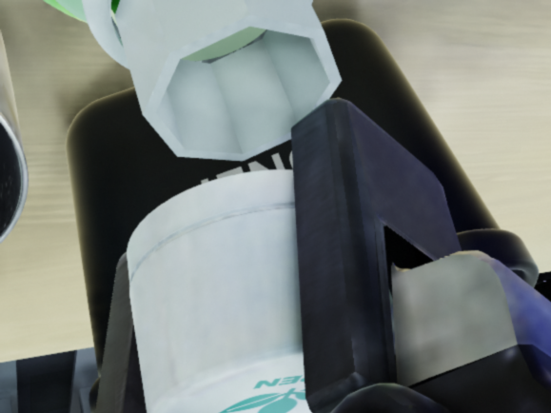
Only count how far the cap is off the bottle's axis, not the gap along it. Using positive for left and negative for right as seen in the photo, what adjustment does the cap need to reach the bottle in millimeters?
-5.8 mm
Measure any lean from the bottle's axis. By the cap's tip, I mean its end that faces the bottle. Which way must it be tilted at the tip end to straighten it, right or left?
left
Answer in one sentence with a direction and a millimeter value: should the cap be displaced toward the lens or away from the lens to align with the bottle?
It should be displaced 10.8 mm toward the lens.
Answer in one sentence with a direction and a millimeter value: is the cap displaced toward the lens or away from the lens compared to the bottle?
It is displaced 10.8 mm away from the lens.
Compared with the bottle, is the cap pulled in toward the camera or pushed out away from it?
Pushed out
